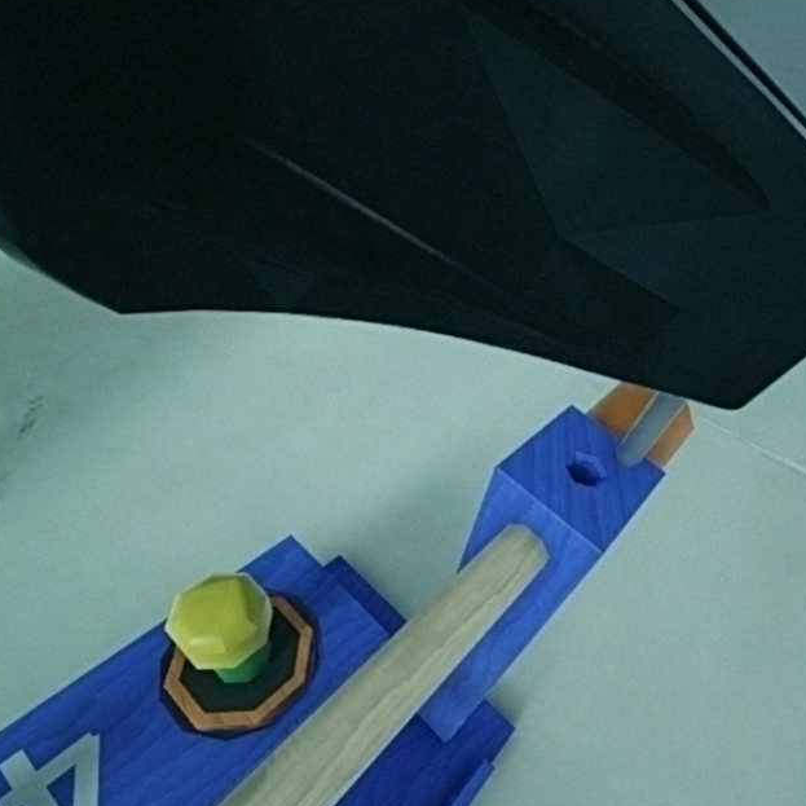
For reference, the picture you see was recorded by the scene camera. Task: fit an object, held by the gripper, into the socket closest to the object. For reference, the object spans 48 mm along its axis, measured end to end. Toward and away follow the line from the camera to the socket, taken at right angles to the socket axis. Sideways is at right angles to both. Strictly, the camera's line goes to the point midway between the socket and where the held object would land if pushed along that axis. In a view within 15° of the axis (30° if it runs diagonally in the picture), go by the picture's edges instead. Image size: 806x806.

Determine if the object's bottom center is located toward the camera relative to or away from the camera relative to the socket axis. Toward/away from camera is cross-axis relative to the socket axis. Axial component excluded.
away
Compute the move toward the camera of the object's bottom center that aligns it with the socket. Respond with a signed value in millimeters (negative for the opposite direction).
4.7
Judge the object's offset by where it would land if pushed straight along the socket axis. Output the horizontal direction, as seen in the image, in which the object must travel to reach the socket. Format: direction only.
left
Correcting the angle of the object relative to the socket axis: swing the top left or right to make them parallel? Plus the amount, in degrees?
left, 1°
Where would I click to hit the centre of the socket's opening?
(585, 469)
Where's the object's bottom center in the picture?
(621, 464)
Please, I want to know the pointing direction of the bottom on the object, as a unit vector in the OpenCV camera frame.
[-0.26, 0.61, 0.75]
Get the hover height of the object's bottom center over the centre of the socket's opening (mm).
1.1 mm
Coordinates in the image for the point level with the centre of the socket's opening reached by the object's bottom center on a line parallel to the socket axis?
(618, 468)
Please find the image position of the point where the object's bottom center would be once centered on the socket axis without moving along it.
(587, 466)
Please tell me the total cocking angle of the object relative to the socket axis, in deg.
2°
